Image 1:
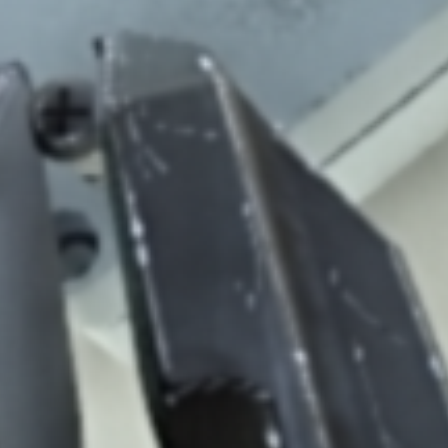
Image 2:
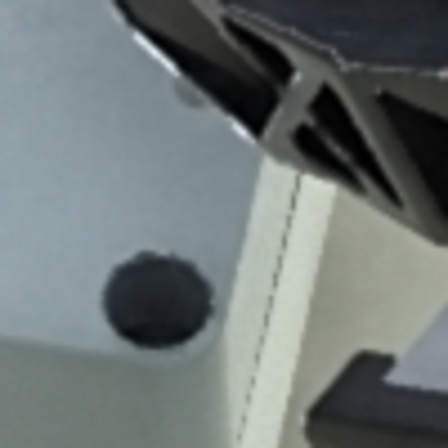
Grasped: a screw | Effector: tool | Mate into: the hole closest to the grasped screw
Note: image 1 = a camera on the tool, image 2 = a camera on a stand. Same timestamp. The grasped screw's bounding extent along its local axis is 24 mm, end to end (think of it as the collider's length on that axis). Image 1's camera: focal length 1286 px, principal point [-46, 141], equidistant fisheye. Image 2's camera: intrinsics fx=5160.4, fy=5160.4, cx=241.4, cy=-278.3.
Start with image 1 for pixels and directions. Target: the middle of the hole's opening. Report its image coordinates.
[63, 245]
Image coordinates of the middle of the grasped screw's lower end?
[106, 171]
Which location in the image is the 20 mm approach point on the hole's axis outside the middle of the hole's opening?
[24, 197]
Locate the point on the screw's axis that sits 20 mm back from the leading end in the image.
[72, 124]
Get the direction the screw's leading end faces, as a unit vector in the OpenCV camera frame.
[0.25, 0.22, 0.94]
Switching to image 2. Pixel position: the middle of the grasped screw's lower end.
[200, 90]
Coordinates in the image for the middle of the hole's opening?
[157, 299]
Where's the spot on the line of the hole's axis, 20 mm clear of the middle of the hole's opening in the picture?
[156, 147]
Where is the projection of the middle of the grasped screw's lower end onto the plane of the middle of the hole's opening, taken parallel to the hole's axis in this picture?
[199, 214]
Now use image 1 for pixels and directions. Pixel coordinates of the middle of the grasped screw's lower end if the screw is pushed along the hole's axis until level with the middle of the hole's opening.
[128, 212]
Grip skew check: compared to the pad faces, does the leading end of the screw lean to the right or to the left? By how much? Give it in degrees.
right, 1.3 degrees
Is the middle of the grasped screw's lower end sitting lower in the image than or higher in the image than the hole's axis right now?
higher
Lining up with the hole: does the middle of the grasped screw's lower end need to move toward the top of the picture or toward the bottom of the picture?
down
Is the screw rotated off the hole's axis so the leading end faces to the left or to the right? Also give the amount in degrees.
left, 0.5 degrees
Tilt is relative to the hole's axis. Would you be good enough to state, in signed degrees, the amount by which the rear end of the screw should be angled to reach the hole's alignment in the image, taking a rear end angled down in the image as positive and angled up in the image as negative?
-5.2°
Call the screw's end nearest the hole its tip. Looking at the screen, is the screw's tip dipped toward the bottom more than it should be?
No
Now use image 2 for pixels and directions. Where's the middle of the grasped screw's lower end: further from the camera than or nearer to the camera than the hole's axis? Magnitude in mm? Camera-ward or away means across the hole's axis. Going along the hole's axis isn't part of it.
further, 7.5 mm
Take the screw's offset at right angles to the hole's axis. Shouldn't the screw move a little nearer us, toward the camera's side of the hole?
Yes
